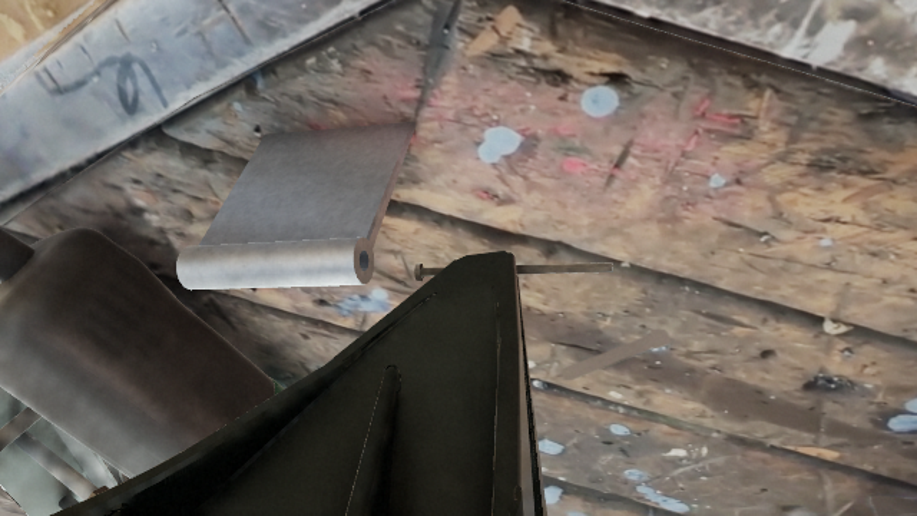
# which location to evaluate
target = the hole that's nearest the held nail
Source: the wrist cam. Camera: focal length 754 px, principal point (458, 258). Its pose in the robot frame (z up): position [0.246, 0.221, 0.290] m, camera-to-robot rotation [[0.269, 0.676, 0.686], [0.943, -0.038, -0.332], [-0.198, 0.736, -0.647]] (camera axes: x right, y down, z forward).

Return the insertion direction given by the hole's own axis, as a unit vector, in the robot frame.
[0.00, -1.00, 0.00]
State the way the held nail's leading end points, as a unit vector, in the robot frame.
[-0.08, -0.99, 0.07]
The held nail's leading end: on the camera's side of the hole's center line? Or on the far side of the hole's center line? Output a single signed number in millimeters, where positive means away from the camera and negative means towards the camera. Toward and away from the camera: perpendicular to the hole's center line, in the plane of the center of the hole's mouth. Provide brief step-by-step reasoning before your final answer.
Leading end at (417, 272), hole at (364, 260)
Gap along the axis ≈ 14.1 mm
Pushed straight in, it lands at (358, 274)
Its miss has a component of 6.0 px towards the camera
Scale that way ≈ 2.02 px/mm
Offset = 6.0 / 2.02 = 3.0 mm
Answer: -3.0
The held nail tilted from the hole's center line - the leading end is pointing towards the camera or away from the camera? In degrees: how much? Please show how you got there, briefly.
Leading end at (417, 272)
30 mm back along its center line: (555, 268)
If it were straight, that would be at (553, 267)
The difference has a component of 3.3 px away from the camera
At about 1.03 px/mm, that's 3.3 / 1.03 = 3.2 mm
Its tail end leans asin(3.2 / 30) = 6° that way, so its leading end points towards the camera
Answer: towards, 6 degrees
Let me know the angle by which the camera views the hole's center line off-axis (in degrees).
63 degrees
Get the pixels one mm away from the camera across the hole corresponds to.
2.0
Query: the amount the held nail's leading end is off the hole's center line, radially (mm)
4.2 mm
